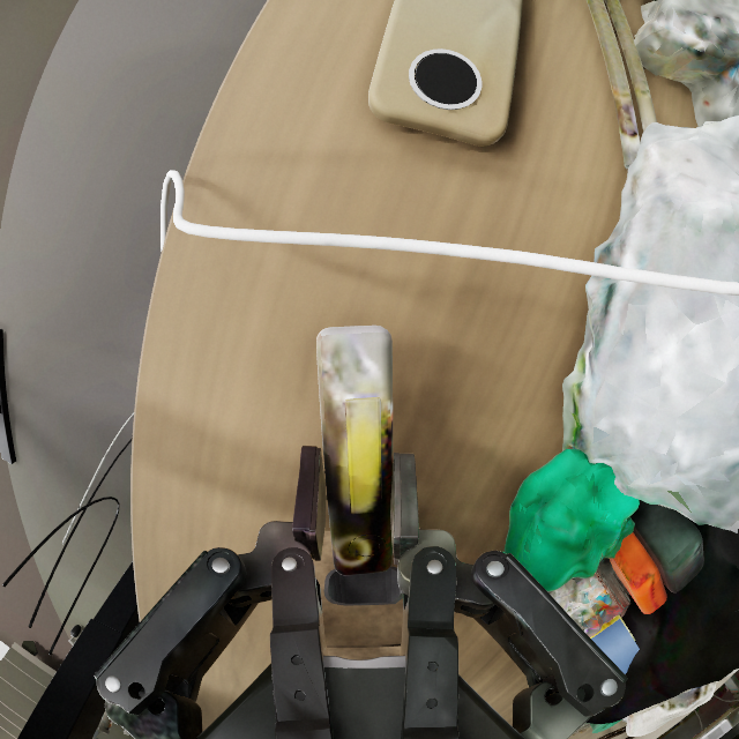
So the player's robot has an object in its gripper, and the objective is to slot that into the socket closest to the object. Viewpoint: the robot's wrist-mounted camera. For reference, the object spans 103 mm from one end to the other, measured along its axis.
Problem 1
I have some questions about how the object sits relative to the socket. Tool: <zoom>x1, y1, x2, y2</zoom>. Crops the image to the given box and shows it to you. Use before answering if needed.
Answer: <zoom>200, 370, 520, 690</zoom>
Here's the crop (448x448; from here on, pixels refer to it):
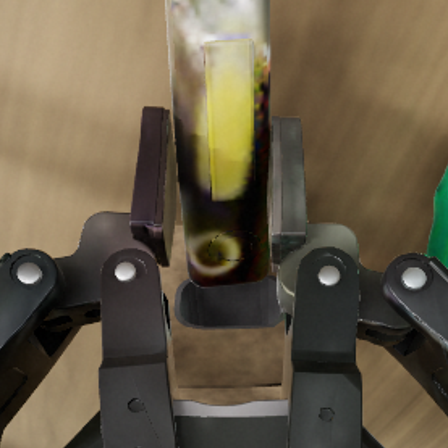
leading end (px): (228, 275)
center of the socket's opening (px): (231, 301)
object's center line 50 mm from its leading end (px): (222, 140)
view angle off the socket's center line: 43°
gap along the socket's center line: 2 mm
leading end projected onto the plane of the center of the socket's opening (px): (228, 280)
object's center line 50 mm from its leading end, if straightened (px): (220, 142)
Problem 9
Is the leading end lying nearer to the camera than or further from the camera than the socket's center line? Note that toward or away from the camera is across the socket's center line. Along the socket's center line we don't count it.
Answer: further
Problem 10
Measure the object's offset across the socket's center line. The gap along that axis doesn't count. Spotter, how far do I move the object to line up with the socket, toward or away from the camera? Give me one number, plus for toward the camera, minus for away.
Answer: +9 mm
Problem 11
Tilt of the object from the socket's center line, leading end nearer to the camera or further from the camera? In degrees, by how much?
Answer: nearer, 1°
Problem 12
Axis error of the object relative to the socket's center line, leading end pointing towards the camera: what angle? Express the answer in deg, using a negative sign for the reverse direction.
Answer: 1
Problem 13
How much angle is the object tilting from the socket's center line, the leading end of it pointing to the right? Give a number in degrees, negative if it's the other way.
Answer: -1
